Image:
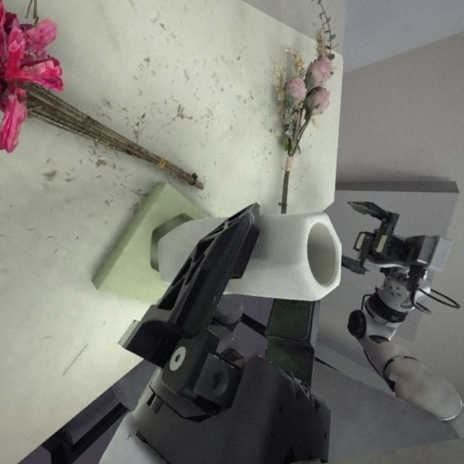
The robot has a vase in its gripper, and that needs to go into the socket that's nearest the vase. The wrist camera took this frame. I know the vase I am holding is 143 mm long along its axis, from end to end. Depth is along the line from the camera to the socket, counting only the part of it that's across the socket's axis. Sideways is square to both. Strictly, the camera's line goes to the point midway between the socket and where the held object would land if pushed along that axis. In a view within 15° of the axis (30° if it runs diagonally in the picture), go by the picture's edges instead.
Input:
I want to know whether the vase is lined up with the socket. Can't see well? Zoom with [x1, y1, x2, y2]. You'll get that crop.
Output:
[80, 180, 340, 440]
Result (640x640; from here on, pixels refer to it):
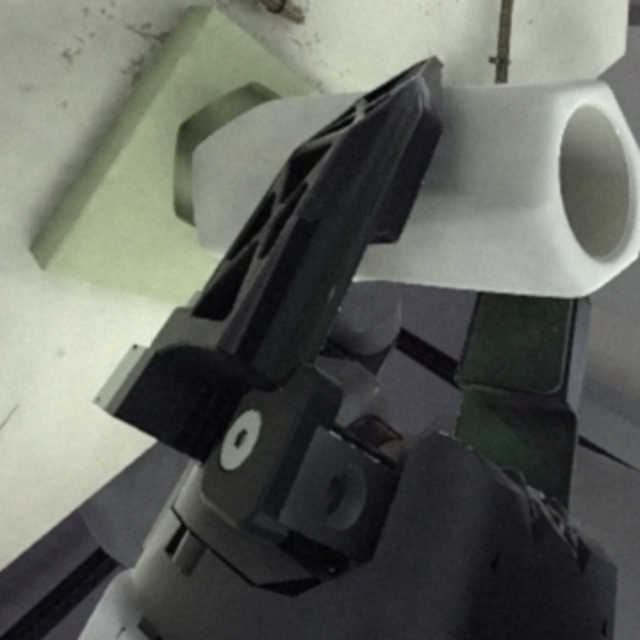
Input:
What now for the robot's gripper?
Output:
Tilt the vase's tail end 12 degrees down in the image and 14 degrees farther from the camera, pivoting on its leading end. Shift the vase 6.0 mm up in the image and 2.8 mm closer to the camera. Then guide it straight in.
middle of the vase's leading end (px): (272, 189)
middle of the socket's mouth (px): (249, 164)
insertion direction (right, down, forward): [-0.72, -0.17, 0.68]
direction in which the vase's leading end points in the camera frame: [-0.62, 0.11, 0.77]
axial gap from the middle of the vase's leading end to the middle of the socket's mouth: 19.8 mm
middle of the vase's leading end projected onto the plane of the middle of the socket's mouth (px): (247, 178)
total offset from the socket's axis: 6.7 mm
